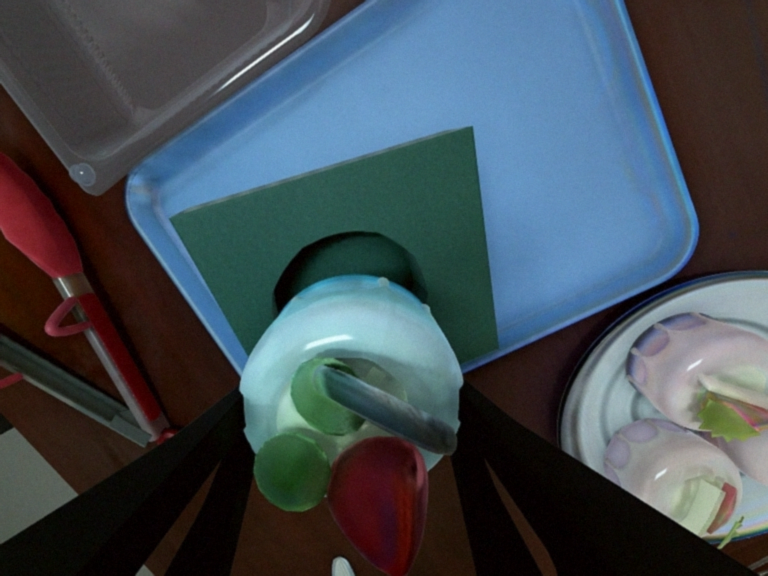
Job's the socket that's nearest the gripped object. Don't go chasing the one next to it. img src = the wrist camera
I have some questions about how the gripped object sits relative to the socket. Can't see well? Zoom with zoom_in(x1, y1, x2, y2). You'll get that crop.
zoom_in(150, 146, 580, 576)
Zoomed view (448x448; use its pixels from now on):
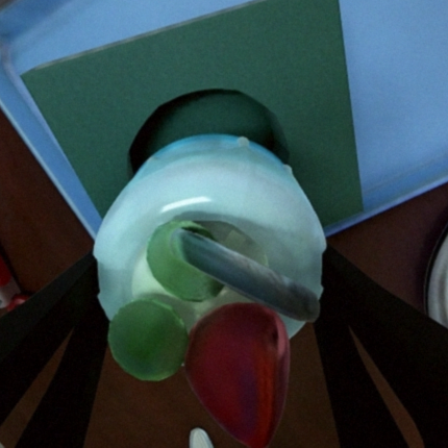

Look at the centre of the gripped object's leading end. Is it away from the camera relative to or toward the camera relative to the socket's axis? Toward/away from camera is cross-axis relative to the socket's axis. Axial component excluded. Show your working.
Leading end at (215, 219), socket at (213, 169)
Gap along the axis ≈ 21.8 mm
Pushed straight in, it lands at (205, 190)
Its miss has a component of 17.4 px away from the camera
Scale that way ≈ 2.04 px/mm
Offset = 17.4 / 2.04 = 8.5 mm
So: Away

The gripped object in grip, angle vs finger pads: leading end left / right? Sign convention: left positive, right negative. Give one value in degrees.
-1

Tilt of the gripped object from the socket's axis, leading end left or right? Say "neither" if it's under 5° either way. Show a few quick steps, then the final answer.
Leading end at (215, 219)
50 mm back along its center line: (210, 332)
If it were straight, that would be at (254, 338)
The difference has a component of 38.3 px left
At about 4.41 px/mm, that's 38.3 / 4.41 = 8.7 mm
Its back end leans asin(8.7 / 50) = 10° that way, so its leading end points right
So: Right

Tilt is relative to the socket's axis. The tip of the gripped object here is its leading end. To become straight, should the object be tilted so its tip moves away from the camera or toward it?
It should be tilted so its tip moves toward the camera.

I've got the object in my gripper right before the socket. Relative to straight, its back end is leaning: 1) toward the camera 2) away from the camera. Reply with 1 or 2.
1

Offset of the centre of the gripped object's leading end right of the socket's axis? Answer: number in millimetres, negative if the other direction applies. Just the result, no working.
-6.2

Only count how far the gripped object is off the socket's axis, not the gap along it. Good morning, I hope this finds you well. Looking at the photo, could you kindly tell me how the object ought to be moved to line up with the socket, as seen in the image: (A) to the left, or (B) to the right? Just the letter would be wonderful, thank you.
B
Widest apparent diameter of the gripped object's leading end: 180 px
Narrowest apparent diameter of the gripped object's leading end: 157 px
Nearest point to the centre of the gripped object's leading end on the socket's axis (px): (223, 195)
